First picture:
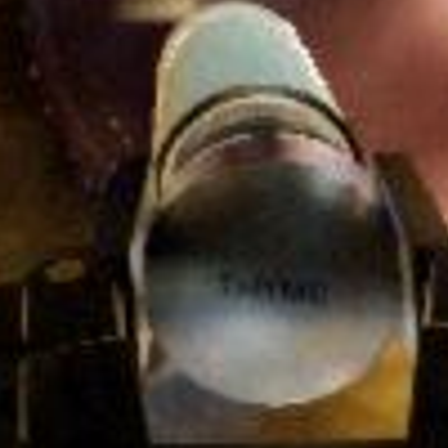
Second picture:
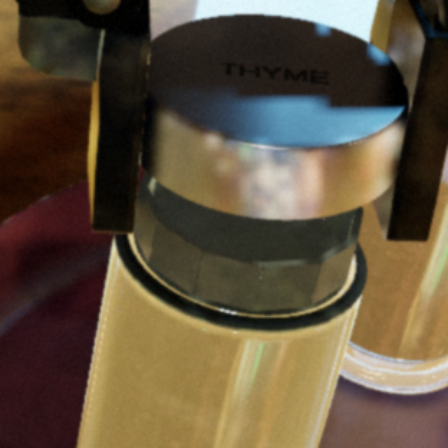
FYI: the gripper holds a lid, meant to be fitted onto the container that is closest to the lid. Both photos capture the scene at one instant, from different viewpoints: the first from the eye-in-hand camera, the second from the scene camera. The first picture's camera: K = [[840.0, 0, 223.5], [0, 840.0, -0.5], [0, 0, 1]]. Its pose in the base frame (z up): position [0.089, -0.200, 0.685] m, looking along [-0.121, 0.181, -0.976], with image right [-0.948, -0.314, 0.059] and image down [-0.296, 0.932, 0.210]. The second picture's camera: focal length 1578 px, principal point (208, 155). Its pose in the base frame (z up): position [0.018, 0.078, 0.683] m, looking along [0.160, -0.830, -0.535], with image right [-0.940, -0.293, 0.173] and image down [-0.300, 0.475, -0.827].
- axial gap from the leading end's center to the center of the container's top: 0.0116 m
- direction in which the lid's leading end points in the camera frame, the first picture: [0.03, -0.19, 0.98]
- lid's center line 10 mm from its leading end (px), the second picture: (271, 89)
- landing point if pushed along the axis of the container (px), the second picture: (251, 202)
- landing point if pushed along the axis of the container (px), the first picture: (263, 218)
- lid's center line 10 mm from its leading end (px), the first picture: (271, 279)
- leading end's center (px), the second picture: (265, 143)
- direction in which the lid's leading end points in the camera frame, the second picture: [-0.08, 0.85, 0.53]
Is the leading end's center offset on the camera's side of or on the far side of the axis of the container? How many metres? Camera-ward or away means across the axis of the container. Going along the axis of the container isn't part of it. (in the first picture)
far side, 0.0015 m
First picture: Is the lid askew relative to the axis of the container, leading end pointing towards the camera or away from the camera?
away
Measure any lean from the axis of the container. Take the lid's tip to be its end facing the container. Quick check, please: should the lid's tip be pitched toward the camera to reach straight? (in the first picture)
Yes
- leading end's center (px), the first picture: (270, 249)
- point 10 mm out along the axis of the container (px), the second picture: (264, 147)
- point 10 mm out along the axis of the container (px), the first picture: (270, 236)
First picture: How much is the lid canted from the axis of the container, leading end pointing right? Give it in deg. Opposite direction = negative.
+5
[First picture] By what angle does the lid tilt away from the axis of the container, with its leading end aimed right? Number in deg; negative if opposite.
+5
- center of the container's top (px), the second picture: (252, 197)
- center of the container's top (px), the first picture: (264, 211)
